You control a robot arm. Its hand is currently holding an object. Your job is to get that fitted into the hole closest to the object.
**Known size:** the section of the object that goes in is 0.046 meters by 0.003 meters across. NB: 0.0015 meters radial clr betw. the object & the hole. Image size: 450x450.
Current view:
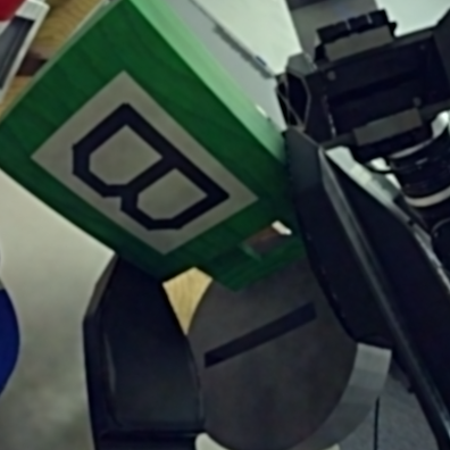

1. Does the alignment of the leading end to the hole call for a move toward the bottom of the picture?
Yes
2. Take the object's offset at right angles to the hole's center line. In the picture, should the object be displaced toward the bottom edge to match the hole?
Yes
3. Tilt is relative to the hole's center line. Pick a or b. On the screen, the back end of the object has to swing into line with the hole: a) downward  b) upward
a
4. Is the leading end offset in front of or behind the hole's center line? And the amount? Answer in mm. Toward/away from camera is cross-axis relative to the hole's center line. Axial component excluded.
7.5 mm in front
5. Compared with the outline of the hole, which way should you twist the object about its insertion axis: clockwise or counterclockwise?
Twist it clockwise.
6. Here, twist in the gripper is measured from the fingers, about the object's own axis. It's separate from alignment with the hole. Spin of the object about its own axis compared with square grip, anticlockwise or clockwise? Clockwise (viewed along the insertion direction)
Clockwise
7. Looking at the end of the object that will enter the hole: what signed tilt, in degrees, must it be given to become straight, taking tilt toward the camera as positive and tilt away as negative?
5.3°
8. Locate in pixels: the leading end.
(293, 258)
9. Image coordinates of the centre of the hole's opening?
(254, 338)
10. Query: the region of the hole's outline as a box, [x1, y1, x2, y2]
[203, 300, 317, 368]
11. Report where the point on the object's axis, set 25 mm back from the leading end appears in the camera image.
(242, 218)
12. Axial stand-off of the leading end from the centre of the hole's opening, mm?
5.6 mm
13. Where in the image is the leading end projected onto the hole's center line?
(241, 334)
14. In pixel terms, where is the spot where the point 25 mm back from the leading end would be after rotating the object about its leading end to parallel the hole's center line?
(233, 223)
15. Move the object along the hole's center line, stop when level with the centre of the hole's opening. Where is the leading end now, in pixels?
(305, 265)
